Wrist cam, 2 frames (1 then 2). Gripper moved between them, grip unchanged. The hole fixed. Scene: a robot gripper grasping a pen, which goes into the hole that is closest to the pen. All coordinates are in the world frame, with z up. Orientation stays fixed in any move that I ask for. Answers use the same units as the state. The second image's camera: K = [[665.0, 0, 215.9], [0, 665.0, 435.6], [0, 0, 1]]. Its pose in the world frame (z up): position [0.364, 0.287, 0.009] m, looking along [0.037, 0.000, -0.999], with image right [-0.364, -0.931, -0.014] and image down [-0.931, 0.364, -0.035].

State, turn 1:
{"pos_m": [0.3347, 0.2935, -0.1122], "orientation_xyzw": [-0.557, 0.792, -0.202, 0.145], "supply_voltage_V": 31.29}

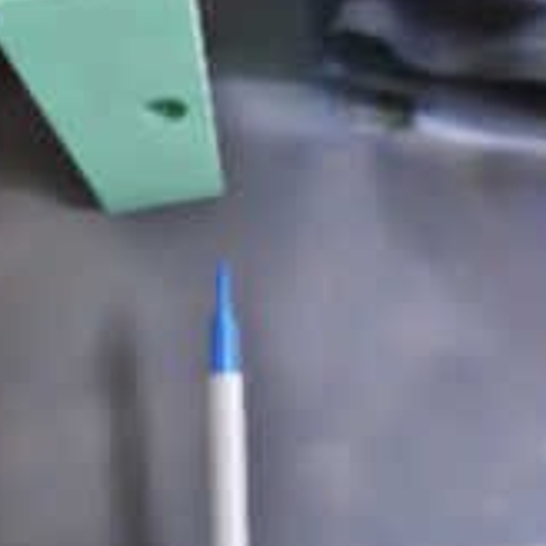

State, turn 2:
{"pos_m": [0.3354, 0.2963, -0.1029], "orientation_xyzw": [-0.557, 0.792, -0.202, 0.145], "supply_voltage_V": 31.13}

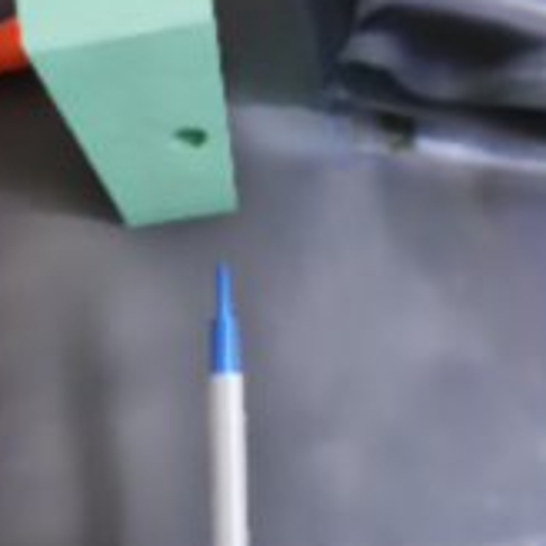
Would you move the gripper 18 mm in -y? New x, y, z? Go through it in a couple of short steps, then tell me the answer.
Now at [0.3354, 0.2963, -0.1029]
Move by [0.0000, -0.0180, 0.0000]
x: 0.3354 + 0.0000 = 0.3354
y: 0.2963 - 0.0180 = 0.2783
z: -0.1029 + 0.0000 = -0.1029
=> [0.3354, 0.2783, -0.1029]
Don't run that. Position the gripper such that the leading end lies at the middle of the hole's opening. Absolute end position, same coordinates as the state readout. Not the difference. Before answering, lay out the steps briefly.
Now at [0.3354, 0.2963, -0.1029]
Move by [0.0216, -0.0021, -0.0002]
x: 0.3354 + 0.0216 = 0.3570
y: 0.2963 - 0.0021 = 0.2942
z: -0.1029 - 0.0002 = -0.1031
=> [0.3570, 0.2942, -0.1031]
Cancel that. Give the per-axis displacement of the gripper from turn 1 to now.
[0.0007, 0.0028, 0.0093]
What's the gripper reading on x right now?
0.3354
